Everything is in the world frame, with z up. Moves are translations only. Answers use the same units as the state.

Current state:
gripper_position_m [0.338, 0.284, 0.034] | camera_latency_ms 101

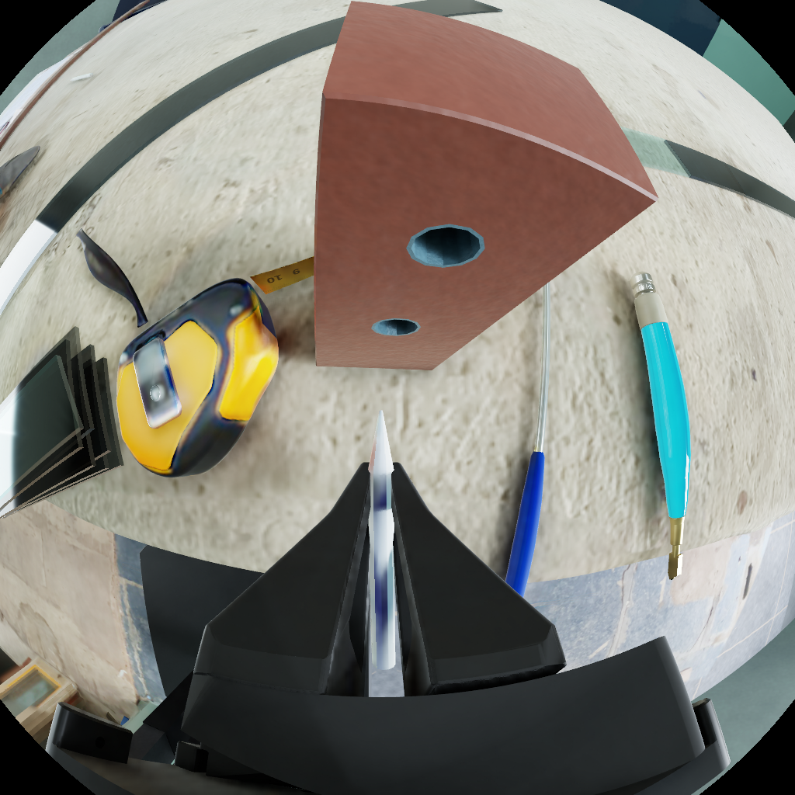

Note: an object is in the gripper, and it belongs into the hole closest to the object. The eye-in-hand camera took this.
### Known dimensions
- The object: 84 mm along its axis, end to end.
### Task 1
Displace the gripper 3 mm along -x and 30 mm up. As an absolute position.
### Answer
[0.335, 0.284, 0.064]
